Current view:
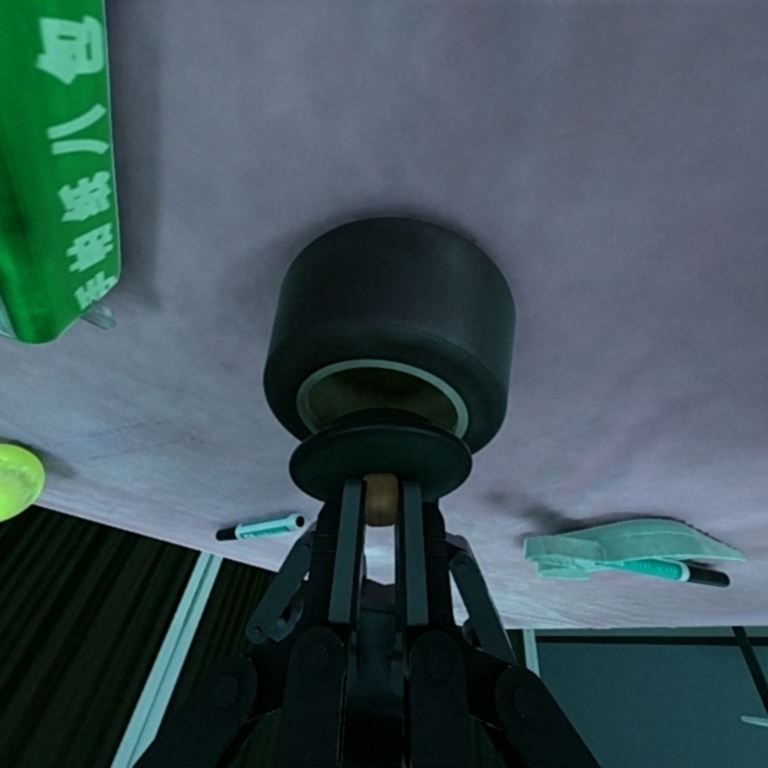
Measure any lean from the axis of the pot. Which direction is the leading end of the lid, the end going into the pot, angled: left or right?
left
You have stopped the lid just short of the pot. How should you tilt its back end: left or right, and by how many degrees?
Left, 9°
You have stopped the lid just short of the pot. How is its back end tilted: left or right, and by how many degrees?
Right, 9°
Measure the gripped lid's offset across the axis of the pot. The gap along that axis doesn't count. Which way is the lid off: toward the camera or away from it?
Away from the camera, 6.0 mm.
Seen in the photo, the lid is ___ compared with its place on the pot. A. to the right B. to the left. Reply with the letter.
A
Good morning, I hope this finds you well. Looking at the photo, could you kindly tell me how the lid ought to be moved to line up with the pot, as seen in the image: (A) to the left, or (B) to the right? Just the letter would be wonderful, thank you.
A
